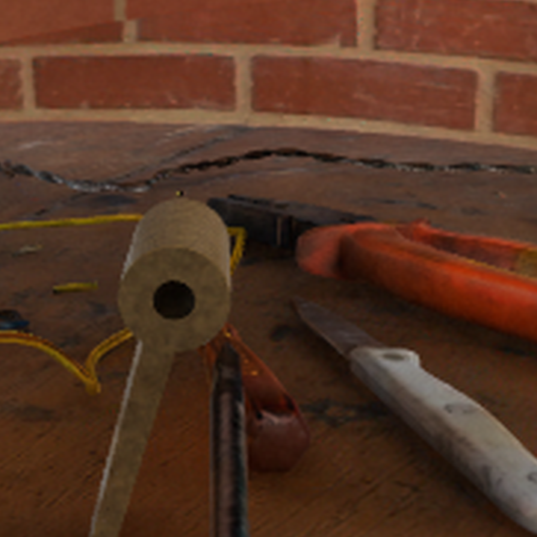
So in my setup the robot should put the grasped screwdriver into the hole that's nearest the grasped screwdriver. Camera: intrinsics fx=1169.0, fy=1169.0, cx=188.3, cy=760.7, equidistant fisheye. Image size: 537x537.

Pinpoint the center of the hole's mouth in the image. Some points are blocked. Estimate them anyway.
(174, 300)
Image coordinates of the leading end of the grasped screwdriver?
(226, 343)
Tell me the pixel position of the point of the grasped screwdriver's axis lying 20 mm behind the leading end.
(227, 412)
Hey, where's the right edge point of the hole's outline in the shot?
(195, 301)
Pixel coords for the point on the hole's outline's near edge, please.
(174, 280)
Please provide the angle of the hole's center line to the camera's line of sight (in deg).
17
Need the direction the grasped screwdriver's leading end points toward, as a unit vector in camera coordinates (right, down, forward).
[0.01, -0.79, 0.61]
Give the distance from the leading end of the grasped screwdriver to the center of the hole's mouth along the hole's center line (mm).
3.8
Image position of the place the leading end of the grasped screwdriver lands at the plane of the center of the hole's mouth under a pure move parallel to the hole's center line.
(225, 336)
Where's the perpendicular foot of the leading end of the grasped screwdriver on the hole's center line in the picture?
(173, 306)
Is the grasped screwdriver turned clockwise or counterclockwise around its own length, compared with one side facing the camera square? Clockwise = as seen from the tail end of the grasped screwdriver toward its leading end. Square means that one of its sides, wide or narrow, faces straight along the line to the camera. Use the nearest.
clockwise
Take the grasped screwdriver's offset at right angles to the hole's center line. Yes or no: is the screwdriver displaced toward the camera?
No
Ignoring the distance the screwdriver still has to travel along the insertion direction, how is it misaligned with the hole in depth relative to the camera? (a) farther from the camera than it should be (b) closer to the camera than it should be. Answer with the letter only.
a
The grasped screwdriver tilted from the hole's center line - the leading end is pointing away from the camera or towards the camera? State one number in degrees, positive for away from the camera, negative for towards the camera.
-13
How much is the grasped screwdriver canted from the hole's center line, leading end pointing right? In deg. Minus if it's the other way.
-1
